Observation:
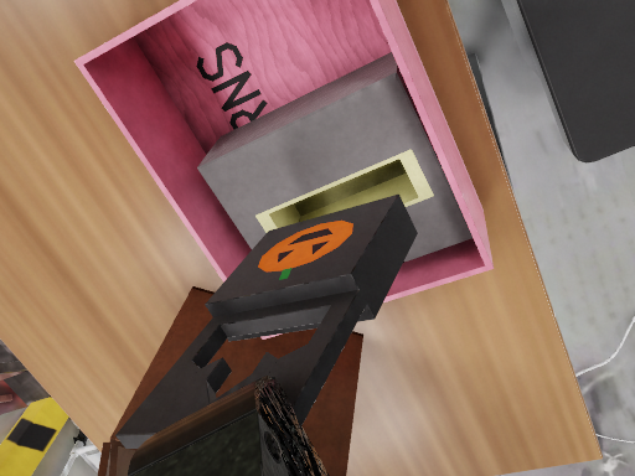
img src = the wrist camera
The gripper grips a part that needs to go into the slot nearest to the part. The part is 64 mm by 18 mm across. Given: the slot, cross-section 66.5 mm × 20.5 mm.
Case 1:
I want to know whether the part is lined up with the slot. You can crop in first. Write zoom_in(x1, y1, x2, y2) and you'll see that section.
zoom_in(200, 70, 550, 420)
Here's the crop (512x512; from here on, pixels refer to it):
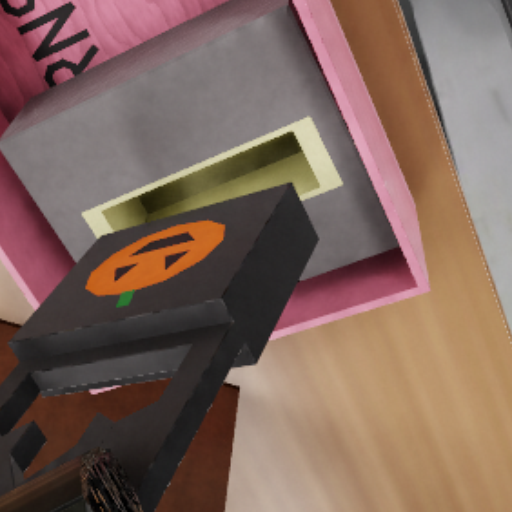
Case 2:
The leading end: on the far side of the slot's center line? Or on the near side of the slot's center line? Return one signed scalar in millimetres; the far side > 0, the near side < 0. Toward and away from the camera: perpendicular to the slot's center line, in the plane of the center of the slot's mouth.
-4.9
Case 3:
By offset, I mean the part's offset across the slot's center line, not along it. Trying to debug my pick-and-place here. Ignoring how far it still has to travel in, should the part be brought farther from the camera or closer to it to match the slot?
Farther
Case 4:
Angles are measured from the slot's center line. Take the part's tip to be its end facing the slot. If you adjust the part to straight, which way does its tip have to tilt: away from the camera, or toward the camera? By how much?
Away from the camera, 6 degrees
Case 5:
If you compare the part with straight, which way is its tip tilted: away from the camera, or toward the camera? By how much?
Toward the camera, 6 degrees
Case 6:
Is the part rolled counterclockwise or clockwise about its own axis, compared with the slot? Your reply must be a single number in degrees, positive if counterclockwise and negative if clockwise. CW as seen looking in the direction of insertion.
0
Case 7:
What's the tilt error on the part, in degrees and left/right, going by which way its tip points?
14° right
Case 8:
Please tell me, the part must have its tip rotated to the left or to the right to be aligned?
To the left.
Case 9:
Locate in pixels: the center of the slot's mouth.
x=207, y=199
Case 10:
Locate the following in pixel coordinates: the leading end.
x=203, y=237
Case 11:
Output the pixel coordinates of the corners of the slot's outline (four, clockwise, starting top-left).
x=100, y=211, x=292, y=130, x=321, y=187, x=132, y=260
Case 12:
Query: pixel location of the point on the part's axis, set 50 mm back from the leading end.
x=126, y=348
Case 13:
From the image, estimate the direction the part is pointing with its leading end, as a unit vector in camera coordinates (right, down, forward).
[0.39, -0.53, 0.76]
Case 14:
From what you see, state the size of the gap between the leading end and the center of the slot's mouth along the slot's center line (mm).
30.4 mm
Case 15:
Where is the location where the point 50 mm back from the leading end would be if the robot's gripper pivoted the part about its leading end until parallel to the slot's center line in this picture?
x=178, y=348
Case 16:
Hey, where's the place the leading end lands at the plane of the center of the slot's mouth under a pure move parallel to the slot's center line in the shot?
x=215, y=186
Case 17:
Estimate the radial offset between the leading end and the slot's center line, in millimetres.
5.1 mm
